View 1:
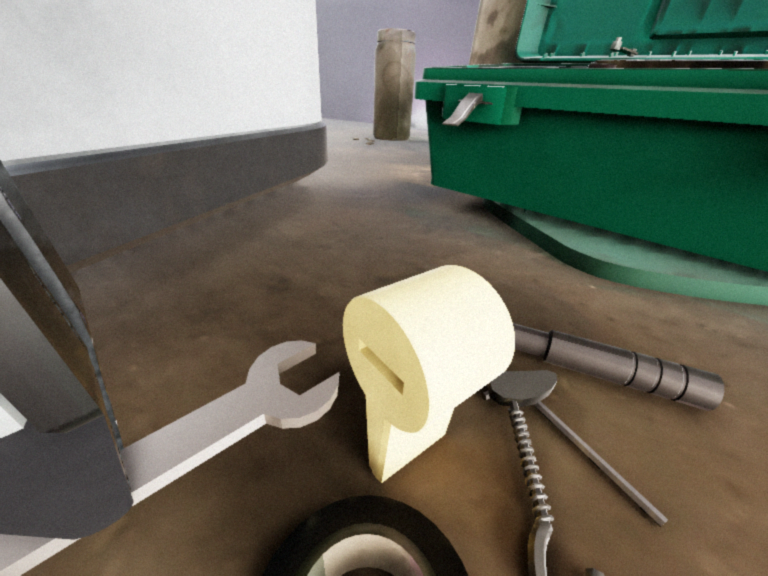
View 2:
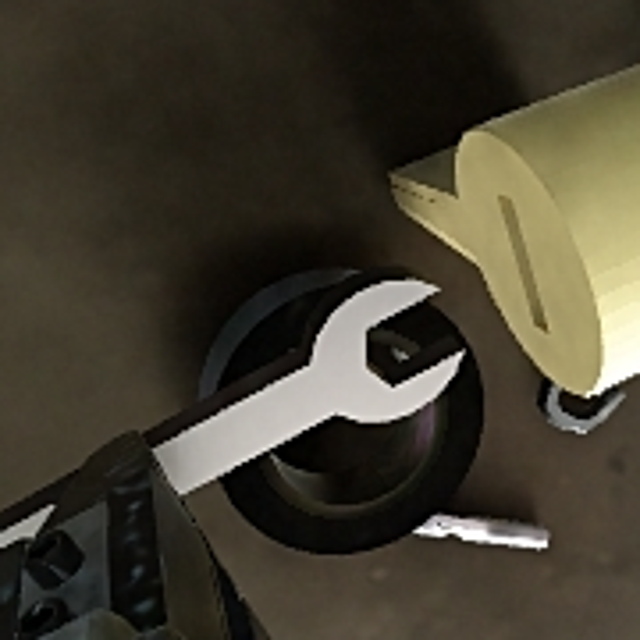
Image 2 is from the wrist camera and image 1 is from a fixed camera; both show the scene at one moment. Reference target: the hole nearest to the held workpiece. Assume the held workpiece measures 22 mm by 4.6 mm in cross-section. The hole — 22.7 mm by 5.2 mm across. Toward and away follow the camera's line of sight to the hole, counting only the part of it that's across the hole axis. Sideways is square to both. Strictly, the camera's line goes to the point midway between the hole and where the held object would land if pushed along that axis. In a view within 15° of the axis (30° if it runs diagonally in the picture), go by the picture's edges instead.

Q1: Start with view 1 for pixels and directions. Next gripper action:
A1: Swing the held workpiece's back end 5 deg toward the top of the picture, pivoting on its leading end. Roll it 11 deg anticlockwise, as seen from its back end. Shift the held workpiece 7.1 mm toward the bottom of the picture and 5.0 mm away from the viewer. Then guide it straight in.
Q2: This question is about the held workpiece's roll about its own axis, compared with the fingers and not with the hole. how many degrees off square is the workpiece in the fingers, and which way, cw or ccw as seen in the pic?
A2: 10° cw
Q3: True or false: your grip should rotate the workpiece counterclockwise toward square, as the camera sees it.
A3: True
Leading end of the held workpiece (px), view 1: (327, 362)
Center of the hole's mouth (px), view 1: (379, 364)
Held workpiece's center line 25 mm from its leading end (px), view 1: (231, 417)
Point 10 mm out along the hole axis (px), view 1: (351, 379)
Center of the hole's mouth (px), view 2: (523, 265)
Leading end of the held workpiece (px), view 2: (446, 312)
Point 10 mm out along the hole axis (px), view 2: (465, 291)
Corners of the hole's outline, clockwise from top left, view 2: (496, 192), (511, 199), (549, 335), (534, 324)
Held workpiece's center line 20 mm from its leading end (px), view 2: (315, 381)
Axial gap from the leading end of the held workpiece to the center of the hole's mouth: 16.1 mm
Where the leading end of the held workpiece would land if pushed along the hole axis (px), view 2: (546, 266)
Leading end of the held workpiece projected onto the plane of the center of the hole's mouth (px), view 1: (375, 339)
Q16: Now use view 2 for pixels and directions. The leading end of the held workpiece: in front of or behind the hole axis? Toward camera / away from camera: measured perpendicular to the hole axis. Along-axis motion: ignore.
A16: In front
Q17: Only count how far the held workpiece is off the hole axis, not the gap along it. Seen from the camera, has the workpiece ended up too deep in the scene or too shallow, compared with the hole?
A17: Too shallow
